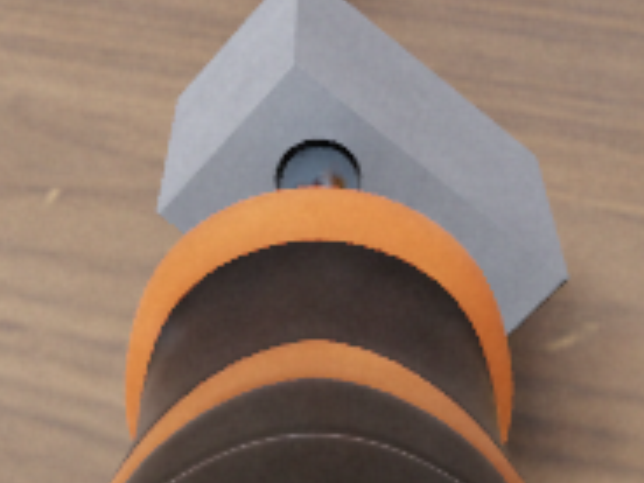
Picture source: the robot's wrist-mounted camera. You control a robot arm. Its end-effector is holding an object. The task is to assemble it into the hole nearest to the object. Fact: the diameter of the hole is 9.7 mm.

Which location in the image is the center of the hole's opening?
(318, 179)
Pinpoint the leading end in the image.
(319, 181)
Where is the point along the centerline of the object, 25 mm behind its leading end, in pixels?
(318, 261)
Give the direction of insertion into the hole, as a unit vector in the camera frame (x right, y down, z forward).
[0.05, -0.43, 0.90]
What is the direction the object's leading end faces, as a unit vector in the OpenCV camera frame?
[0.05, -0.33, 0.94]
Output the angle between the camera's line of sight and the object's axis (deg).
18.2°
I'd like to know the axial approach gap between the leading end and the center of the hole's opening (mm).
1.1 mm
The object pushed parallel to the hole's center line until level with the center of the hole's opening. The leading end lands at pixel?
(319, 177)
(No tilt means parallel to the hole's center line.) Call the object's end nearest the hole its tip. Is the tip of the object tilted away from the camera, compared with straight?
Yes
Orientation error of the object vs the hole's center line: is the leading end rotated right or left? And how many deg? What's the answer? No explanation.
0.0°
